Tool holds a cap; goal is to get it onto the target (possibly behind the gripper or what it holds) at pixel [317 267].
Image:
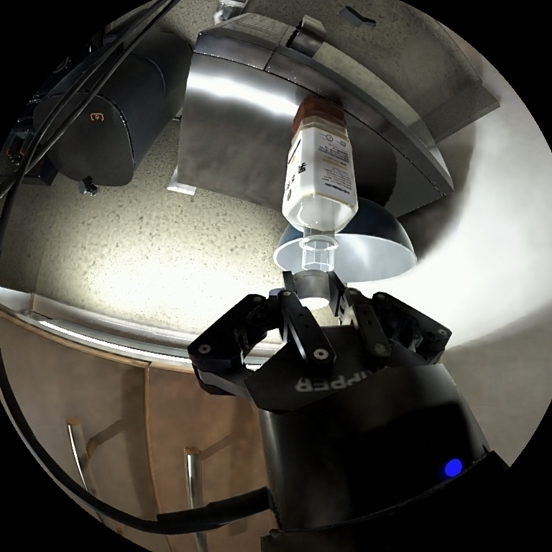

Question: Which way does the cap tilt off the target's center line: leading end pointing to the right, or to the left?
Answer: Left

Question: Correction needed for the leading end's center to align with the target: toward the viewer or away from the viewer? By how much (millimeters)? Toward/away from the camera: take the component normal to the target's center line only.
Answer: Can't tell exactly from this view: somewhere between 13.0 mm toward and 1.0 mm toward. I'd look again from closer, or from another side.

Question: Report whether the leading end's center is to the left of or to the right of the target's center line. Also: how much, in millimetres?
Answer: Left, 6.2 mm

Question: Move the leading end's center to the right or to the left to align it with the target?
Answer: Right

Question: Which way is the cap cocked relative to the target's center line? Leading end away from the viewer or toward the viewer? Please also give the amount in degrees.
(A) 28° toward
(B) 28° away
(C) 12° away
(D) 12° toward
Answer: C

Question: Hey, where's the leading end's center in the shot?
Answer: (309, 278)

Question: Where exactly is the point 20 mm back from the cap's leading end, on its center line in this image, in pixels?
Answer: (311, 301)

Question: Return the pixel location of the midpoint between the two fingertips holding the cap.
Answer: (307, 281)

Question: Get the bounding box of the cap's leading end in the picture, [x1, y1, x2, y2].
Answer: [289, 269, 328, 286]

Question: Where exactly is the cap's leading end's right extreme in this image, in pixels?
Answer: (328, 277)

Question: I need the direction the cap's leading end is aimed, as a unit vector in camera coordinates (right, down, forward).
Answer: [-0.01, -0.89, 0.45]

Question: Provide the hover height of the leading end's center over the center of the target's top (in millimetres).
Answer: 8.4 mm

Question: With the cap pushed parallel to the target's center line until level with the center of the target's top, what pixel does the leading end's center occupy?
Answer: (309, 268)
